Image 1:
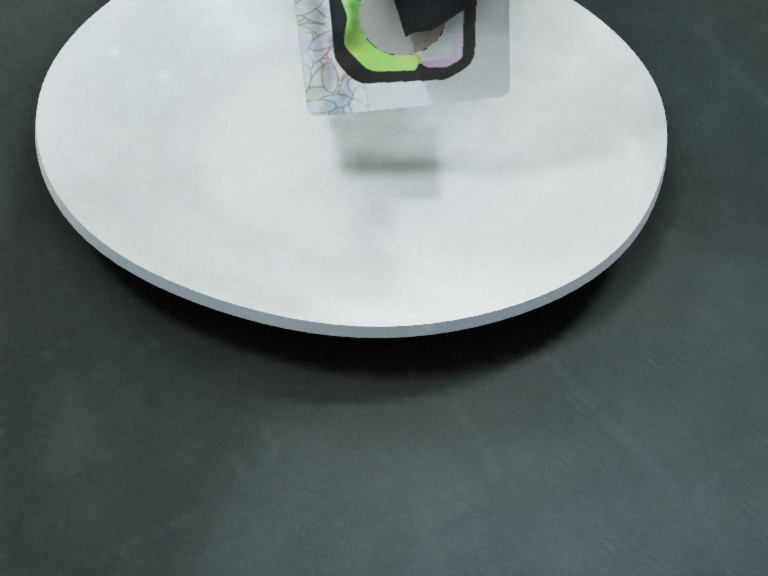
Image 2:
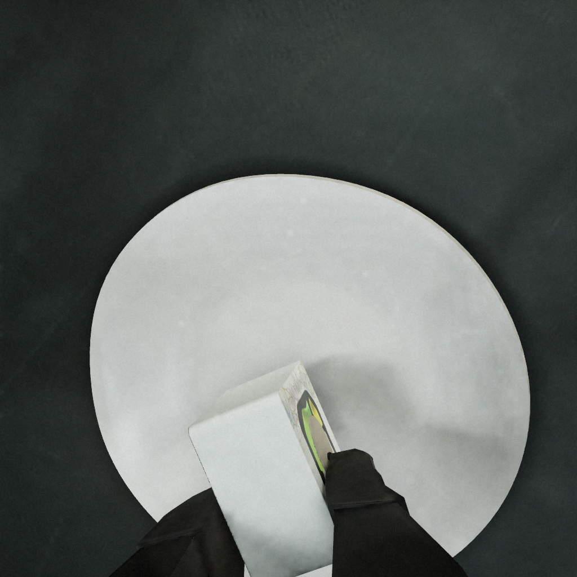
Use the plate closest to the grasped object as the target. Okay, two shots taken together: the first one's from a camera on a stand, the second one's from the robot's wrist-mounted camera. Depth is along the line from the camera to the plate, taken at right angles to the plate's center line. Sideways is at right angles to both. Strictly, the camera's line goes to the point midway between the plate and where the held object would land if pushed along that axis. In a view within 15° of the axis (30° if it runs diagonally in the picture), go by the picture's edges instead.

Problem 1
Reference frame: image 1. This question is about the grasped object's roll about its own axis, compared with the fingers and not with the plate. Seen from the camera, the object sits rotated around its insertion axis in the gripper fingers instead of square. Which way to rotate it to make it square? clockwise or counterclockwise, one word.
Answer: clockwise

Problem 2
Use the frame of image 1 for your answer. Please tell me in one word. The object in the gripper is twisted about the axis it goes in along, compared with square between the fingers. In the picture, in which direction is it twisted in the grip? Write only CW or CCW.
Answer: CCW

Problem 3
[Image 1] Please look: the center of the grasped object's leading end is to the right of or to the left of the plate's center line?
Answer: right

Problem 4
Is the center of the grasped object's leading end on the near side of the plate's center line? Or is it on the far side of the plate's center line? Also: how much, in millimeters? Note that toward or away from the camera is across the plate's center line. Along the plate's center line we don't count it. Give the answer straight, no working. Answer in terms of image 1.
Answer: near side, 0.4 mm

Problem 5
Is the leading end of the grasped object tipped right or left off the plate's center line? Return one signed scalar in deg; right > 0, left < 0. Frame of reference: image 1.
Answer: 7.7

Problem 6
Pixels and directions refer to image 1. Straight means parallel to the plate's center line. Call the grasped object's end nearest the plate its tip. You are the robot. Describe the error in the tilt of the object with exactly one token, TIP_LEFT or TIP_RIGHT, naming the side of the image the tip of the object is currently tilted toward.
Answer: TIP_RIGHT

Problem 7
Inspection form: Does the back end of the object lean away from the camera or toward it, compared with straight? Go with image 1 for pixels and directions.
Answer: The back end leans 8.4° away from the camera.
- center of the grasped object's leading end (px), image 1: (403, 80)
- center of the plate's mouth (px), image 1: (357, 98)
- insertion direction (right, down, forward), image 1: [-0.06, 0.70, 0.72]
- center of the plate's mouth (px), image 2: (288, 400)
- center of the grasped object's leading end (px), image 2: (292, 439)
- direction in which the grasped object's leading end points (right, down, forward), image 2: [0.15, -0.07, 0.99]
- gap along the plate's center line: 5.3 mm
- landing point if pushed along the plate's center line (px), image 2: (297, 430)
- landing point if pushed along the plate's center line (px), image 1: (401, 103)
